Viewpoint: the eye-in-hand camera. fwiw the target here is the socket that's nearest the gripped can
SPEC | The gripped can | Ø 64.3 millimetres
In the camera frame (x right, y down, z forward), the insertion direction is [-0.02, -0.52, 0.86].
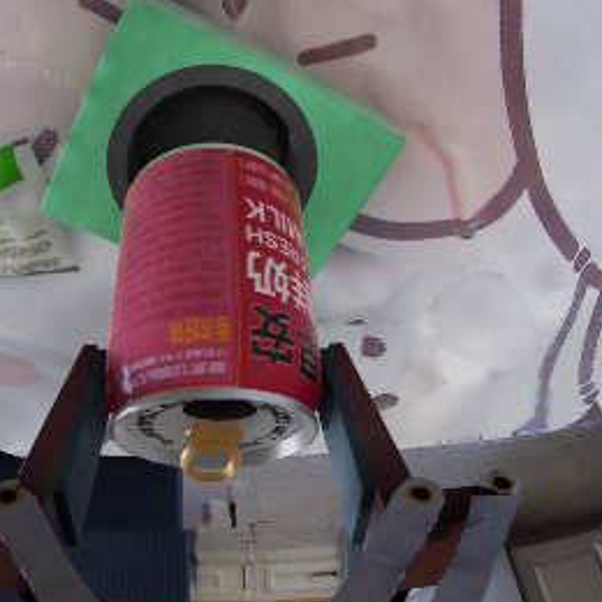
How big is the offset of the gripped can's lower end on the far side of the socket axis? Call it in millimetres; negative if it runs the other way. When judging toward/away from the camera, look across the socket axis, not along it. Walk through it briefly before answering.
Leading end at (212, 206), socket at (212, 168)
Gap along the axis ≈ 12.6 mm
Pushed straight in, it lands at (212, 192)
Its miss has a component of 24.0 px farther from the camera
Scale that way ≈ 2.37 px/mm
Offset = 24.0 / 2.37 = 10.1 mm
Answer: +10.1
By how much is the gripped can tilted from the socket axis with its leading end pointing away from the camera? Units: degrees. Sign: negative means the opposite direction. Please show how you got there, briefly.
Leading end at (212, 206)
50 mm back along its center line: (213, 322)
If it were straight, that would be at (213, 282)
The difference has a component of 46.1 px farther from the camera
At about 2.65 px/mm, that's 46.1 / 2.65 = 17.4 mm
Its tail end leans asin(17.4 / 50) = 20° that way, so its leading end points closer to the camera
Answer: -20
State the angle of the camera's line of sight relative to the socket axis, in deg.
23
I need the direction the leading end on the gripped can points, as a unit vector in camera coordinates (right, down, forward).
[-0.01, -0.78, 0.62]
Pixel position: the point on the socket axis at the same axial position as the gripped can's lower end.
(212, 181)
